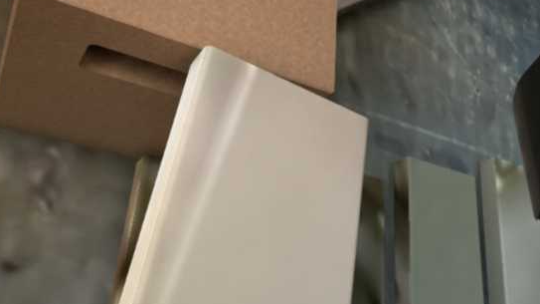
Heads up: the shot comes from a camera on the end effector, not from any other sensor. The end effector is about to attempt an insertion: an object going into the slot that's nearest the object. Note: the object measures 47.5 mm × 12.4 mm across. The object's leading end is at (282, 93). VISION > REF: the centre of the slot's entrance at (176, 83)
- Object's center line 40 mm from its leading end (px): (253, 244)
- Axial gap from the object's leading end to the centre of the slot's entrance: 5 mm
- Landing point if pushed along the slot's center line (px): (284, 75)
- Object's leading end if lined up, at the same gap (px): (173, 100)
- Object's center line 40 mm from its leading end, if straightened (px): (271, 251)
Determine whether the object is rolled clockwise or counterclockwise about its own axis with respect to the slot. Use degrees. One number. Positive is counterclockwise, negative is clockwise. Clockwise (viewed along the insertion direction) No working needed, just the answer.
2
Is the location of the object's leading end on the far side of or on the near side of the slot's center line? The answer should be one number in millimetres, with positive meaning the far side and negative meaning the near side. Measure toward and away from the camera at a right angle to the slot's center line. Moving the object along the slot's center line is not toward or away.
-12
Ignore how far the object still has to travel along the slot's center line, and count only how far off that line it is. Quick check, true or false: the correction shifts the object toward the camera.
False
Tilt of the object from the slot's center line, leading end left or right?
Right
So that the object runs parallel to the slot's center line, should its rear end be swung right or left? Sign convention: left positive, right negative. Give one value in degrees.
-6
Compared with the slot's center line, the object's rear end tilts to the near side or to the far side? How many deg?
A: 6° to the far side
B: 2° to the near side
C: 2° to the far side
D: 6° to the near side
D
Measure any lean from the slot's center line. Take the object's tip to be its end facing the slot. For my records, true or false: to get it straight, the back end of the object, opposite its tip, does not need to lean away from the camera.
False
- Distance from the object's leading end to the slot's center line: 31 mm
